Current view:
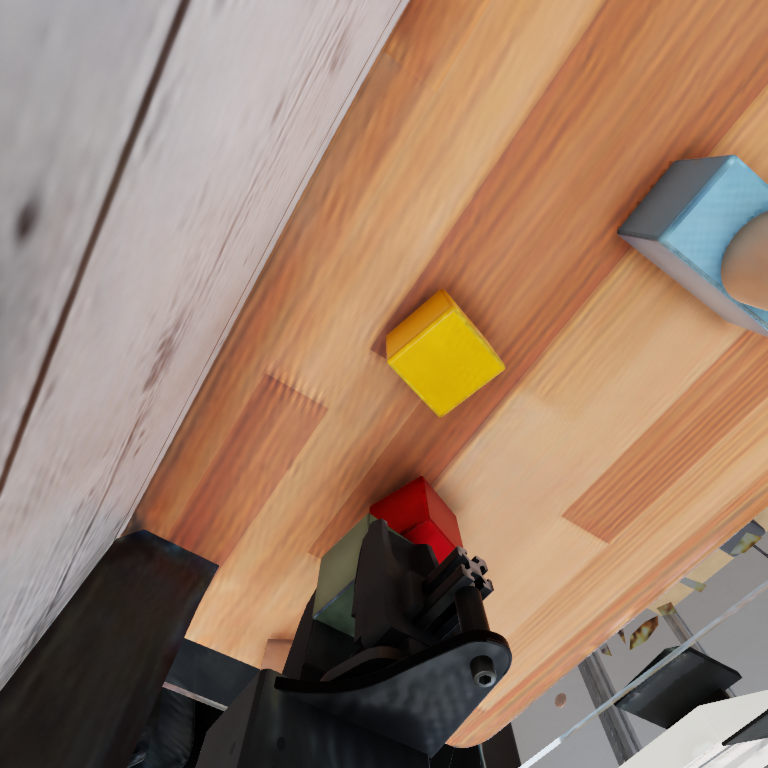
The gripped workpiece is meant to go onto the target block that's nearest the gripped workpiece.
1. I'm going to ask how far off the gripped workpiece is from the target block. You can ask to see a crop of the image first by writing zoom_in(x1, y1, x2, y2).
zoom_in(210, 340, 560, 690)
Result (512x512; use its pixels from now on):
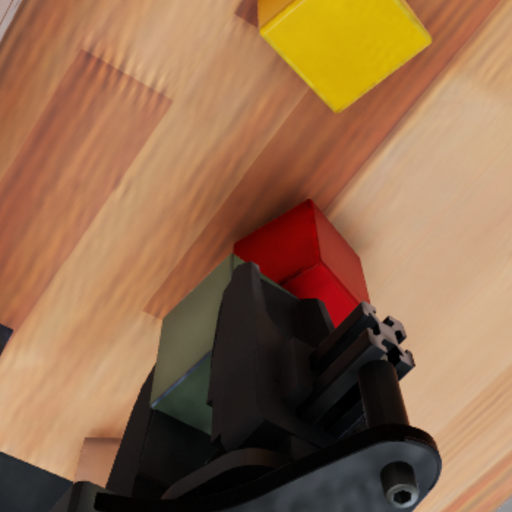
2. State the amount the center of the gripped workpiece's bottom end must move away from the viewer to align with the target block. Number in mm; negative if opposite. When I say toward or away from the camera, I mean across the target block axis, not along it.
7
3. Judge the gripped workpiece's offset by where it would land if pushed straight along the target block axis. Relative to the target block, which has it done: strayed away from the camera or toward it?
toward
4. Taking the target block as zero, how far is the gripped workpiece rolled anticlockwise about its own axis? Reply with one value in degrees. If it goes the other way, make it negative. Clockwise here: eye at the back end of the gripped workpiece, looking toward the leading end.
13
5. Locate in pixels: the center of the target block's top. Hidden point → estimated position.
(304,319)
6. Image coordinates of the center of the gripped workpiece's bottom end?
(238,312)
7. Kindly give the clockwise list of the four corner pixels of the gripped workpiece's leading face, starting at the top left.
(161,317), (232,250), (314,307), (243,370)
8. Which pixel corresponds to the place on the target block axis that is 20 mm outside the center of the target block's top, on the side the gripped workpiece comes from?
(310,379)
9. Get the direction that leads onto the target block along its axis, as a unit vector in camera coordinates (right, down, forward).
[-0.01, -0.39, 0.92]
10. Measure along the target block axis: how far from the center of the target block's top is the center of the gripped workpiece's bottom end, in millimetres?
4 mm
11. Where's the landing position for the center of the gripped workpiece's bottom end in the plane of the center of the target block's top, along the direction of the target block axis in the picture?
(238,302)
